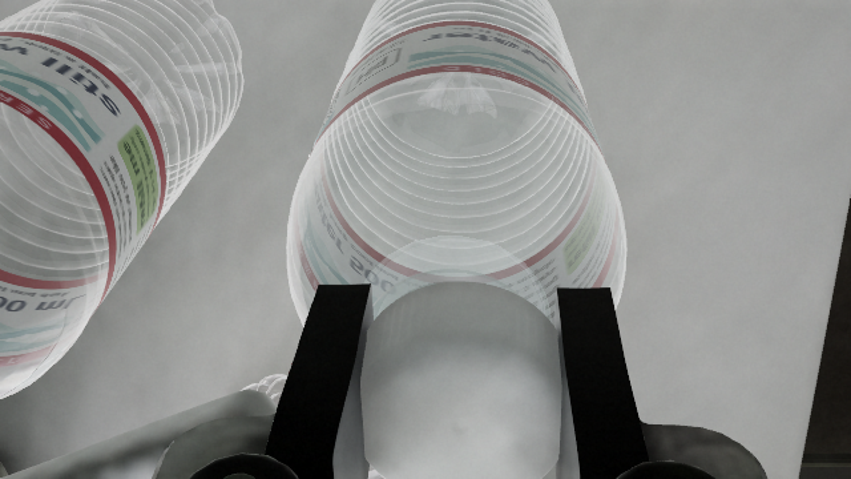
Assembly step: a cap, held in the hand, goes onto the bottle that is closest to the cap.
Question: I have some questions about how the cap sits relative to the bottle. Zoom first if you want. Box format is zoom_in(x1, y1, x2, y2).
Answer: zoom_in(250, 59, 670, 479)
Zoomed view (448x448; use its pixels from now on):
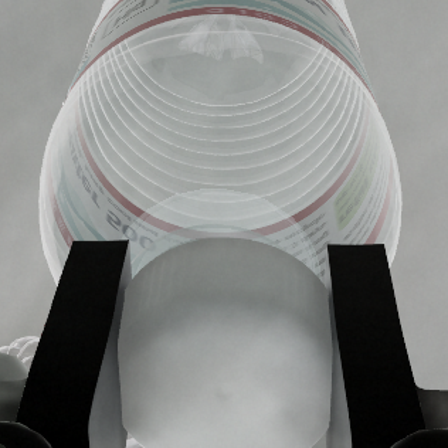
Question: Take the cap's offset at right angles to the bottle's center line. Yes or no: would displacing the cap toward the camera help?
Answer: No
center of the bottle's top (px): (214, 317)
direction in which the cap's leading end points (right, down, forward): [0.05, -0.46, 0.88]
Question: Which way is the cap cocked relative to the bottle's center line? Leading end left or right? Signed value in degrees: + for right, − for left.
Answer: 1
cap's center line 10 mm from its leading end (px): (224, 384)
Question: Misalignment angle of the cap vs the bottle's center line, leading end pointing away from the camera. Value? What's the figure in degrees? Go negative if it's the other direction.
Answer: -2
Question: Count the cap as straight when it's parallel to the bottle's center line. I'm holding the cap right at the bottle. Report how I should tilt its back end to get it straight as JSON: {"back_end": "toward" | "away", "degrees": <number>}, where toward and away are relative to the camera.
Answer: {"back_end": "toward", "degrees": 2}
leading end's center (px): (226, 334)
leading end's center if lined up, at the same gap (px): (212, 388)
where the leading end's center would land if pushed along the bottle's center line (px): (226, 267)
